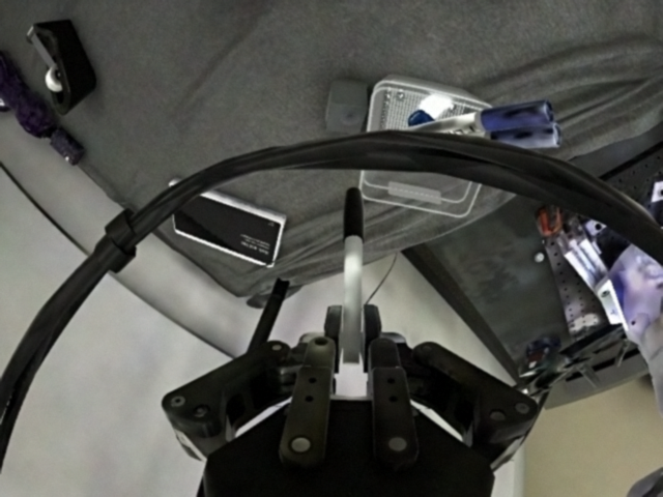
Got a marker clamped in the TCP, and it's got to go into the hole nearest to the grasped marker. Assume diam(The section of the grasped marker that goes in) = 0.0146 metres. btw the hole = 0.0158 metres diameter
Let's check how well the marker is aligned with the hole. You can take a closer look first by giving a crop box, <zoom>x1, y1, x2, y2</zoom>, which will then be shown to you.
<zoom>250, 100, 450, 300</zoom>
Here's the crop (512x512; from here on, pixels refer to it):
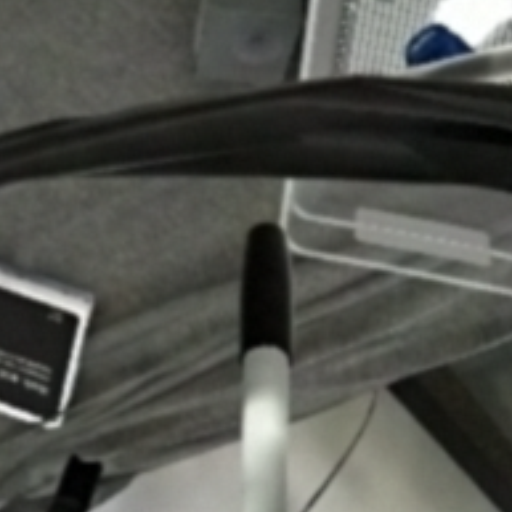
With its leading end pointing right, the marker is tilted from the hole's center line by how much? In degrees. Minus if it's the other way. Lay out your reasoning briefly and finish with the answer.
Leading end at (266,236)
50 mm back along its center line: (266,356)
If it were straight, that would be at (267,388)
The difference has a component of 1.6 px left
At about 3.62 px/mm, that's 1.6 / 3.62 = 0.4 mm
Its rear end leans asin(0.4 / 50) = 0° that way
So: 0
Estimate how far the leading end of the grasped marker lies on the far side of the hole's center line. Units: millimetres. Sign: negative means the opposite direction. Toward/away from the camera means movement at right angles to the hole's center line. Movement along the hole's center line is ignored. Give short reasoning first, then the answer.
Leading end at (266,236), hole at (256,47)
Gap along the axis ≈ 80.6 mm
Pushed straight in, it lands at (264,51)
Its miss has a component of 4.2 px away from the camera
Scale that way ≈ 1.86 px/mm
Offset = 4.2 / 1.86 = 2.3 mm
So: 2.3
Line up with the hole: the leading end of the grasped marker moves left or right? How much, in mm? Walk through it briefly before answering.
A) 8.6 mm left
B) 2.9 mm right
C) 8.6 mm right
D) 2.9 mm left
Leading end at (266,236), hole at (256,47)
Gap along the axis ≈ 80.6 mm
Pushed straight in, it lands at (264,51)
Its miss has a component of 7.9 px right
Scale that way ≈ 2.73 px/mm
Offset = 7.9 / 2.73 = 2.9 mm
So: D
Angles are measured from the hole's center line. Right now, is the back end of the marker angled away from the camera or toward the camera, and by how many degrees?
Toward the camera, 20 degrees
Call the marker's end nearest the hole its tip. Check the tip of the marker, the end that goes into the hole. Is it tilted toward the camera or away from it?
Away from it
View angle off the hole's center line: 45°
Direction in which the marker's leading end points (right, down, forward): [0.06, -0.77, 0.64]
